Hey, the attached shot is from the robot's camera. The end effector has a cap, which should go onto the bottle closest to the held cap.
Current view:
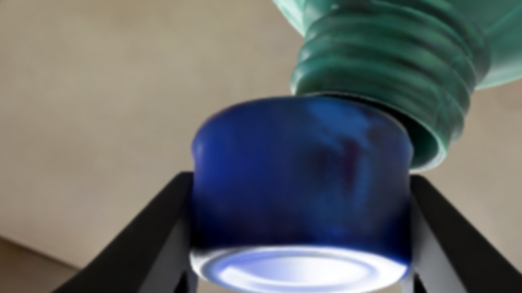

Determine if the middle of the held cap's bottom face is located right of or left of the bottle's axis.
Left
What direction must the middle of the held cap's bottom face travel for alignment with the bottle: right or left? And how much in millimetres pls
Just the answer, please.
9.4 mm right
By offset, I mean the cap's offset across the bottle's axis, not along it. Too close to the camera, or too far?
Too close.
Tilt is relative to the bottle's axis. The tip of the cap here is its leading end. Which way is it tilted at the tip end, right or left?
left
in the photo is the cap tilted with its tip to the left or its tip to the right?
left
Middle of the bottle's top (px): (366, 134)
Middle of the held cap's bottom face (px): (302, 144)
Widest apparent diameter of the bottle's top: 164 px
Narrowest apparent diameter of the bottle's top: 68 px
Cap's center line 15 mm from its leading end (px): (300, 238)
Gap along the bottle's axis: 6.8 mm
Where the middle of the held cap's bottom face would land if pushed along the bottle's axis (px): (315, 107)
